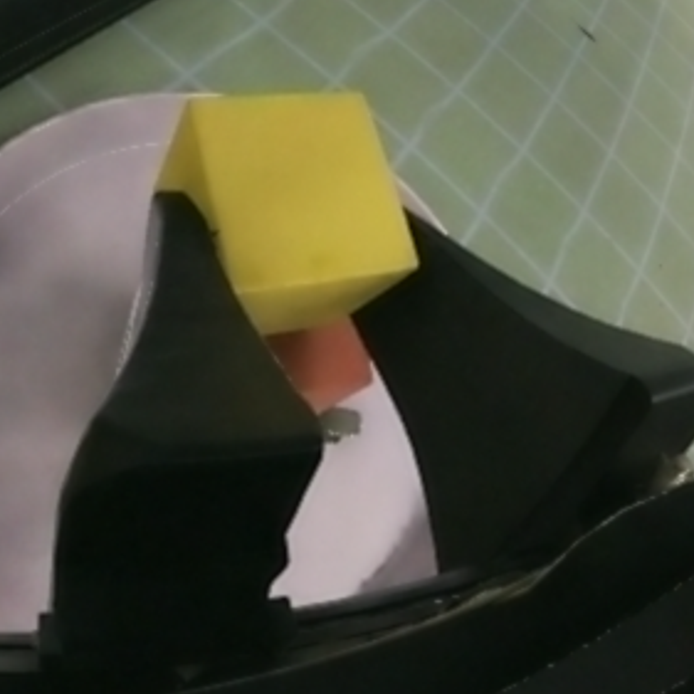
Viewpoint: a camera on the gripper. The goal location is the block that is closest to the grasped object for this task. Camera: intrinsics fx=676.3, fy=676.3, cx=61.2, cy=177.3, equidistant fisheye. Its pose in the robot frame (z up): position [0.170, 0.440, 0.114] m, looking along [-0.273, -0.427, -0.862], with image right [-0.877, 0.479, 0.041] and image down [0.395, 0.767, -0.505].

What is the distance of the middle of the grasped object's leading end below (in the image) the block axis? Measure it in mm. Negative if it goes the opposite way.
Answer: -10.4
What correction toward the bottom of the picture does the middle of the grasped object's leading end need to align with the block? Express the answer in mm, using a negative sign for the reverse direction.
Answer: +10.4
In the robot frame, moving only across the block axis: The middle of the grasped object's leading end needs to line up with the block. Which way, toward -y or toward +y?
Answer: +y
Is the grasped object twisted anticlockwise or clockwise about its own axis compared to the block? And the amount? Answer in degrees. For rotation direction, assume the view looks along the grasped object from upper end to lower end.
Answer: 5.2° anticlockwise
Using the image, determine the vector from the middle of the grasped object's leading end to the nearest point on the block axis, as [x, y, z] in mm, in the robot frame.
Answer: [-3.7, 13.9, 0.0]
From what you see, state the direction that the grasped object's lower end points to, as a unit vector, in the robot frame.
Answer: [-0.02, -0.06, -1.00]
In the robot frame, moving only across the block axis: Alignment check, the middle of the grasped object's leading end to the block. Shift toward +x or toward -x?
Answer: -x
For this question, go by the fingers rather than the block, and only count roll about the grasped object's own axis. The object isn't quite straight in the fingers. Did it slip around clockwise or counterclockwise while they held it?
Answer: It slipped around counterclockwise, 5.8 degrees.
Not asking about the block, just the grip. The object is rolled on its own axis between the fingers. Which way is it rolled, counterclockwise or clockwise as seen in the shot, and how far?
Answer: Counterclockwise, 5.8°
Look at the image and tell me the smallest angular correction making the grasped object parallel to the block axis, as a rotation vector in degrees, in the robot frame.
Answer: [3, -1, 0]
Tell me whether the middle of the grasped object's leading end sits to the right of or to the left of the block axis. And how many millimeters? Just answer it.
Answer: 9.9 mm left
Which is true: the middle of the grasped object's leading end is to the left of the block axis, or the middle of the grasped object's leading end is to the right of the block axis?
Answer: Left
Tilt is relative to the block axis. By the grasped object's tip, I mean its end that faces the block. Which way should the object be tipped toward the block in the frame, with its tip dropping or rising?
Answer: dropping
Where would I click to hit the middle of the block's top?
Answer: (289, 310)
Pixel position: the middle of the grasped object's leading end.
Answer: (245, 255)
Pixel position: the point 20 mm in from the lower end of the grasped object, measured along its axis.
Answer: (277, 216)
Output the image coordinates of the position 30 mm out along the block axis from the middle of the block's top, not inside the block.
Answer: (347, 250)
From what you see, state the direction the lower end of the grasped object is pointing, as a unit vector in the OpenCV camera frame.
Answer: [-0.05, 0.45, 0.89]
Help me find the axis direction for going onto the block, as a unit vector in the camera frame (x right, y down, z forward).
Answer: [-0.04, 0.50, 0.86]
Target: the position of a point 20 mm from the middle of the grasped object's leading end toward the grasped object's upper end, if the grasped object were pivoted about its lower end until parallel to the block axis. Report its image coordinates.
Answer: (275, 210)
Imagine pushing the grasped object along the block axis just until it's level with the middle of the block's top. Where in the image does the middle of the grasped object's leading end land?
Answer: (239, 264)
